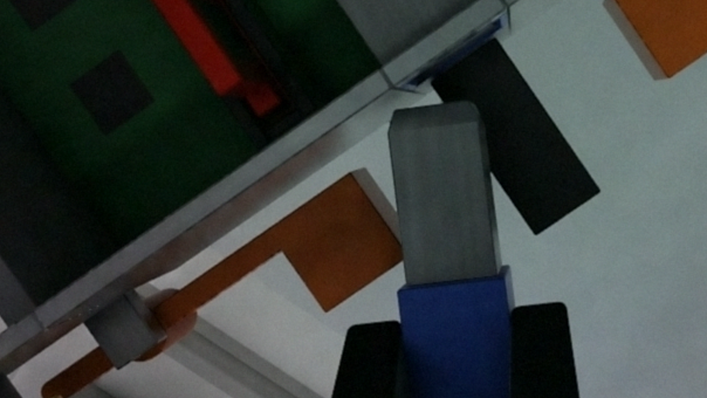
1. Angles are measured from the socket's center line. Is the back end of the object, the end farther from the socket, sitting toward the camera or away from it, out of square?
Toward the camera
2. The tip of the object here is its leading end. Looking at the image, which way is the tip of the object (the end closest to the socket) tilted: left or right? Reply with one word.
right
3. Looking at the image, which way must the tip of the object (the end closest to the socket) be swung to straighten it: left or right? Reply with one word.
left
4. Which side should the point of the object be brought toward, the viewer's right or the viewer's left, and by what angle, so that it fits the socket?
The viewer's left, 27.1°
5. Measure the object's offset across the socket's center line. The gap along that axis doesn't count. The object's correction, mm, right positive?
6.4 mm
